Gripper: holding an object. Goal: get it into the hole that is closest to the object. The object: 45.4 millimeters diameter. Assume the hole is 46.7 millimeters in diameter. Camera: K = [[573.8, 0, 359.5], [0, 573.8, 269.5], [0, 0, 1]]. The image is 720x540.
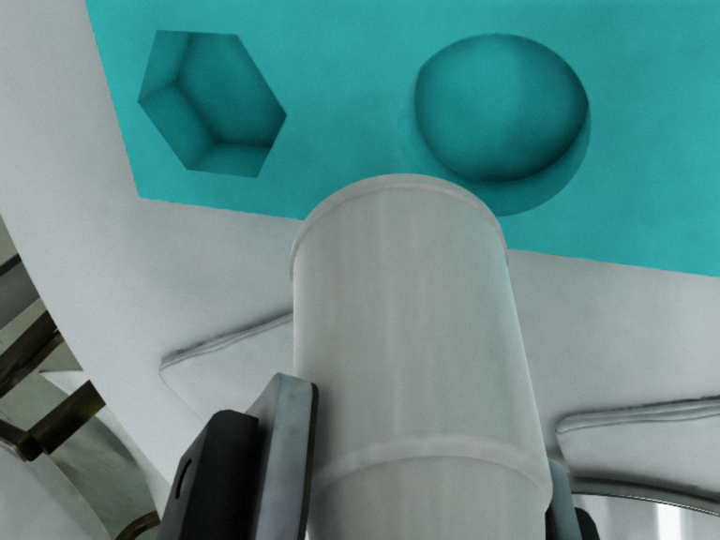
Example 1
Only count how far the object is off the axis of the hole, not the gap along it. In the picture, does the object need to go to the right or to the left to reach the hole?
It needs to go to the right.
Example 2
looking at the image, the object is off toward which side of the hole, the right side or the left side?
the left side
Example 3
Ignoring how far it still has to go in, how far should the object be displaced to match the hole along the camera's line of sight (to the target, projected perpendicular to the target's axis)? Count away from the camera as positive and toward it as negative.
-17.2 mm
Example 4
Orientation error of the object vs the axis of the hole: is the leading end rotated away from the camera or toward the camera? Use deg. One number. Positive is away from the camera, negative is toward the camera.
-1
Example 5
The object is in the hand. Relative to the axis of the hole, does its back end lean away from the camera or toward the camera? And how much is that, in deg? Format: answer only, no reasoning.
Away, 1°
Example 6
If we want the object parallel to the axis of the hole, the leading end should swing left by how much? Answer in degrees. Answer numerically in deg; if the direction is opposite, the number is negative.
-18
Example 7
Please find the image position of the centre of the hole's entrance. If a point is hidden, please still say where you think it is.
(489, 133)
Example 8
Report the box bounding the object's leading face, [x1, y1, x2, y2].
[290, 172, 505, 340]
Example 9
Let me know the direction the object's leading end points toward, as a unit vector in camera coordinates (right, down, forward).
[-0.02, -0.65, 0.76]
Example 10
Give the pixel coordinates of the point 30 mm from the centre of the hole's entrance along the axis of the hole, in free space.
(473, 189)
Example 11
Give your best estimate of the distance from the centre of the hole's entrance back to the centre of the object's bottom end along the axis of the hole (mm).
40.4 mm
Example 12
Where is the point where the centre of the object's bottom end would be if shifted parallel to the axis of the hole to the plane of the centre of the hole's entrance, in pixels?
(432, 181)
